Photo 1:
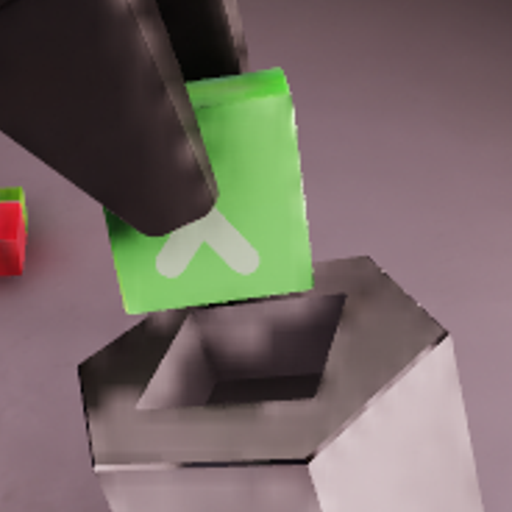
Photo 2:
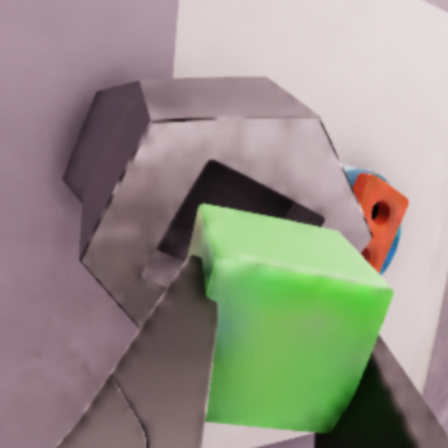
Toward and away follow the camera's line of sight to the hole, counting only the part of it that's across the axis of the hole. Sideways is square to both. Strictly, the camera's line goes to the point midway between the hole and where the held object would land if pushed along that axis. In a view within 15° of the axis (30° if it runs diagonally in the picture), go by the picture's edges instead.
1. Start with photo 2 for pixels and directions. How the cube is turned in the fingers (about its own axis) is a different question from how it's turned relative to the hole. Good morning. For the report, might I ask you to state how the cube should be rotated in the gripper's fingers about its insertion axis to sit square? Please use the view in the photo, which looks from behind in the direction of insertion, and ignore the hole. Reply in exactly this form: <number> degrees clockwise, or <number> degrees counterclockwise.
13 degrees clockwise
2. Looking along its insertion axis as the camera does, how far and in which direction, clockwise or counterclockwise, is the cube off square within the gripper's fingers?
It's 13° counterclockwise off square in the fingers.
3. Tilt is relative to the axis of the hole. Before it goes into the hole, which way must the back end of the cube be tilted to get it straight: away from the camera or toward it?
The back end must be tilted 10° away from the camera.
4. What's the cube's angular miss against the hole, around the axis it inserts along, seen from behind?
17 degrees counterclockwise
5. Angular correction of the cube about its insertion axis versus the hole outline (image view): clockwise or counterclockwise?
clockwise
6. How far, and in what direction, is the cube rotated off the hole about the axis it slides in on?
17 degrees counterclockwise
